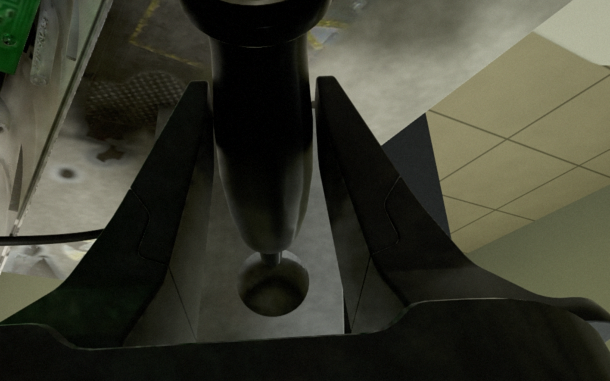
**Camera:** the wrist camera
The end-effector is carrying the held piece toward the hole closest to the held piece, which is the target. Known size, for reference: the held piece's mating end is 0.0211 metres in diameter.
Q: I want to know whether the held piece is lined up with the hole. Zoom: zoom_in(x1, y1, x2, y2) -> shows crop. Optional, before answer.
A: zoom_in(140, 150, 370, 380)
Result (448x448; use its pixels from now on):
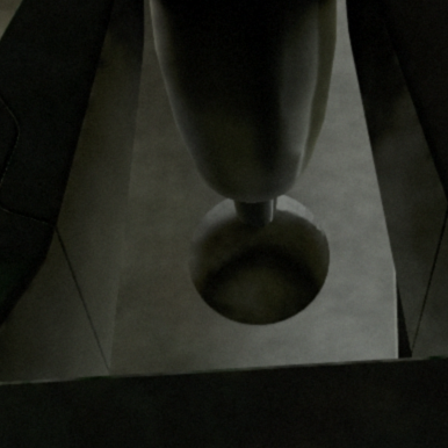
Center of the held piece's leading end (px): [256, 208]
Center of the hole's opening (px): [259, 256]
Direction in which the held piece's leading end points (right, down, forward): [-0.03, 0.47, 0.88]
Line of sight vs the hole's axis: 20°
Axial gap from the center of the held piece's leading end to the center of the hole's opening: 18.6 mm
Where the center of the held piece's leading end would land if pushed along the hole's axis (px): [257, 245]
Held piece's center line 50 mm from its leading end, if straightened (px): [251, 73]
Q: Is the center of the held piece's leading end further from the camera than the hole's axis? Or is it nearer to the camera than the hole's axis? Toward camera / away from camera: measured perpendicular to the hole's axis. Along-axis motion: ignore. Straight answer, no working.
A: Further
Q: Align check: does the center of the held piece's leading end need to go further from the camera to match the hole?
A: No
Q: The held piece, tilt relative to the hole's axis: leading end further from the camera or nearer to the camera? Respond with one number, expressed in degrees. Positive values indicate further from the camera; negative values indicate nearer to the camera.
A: 0
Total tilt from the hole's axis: 0°
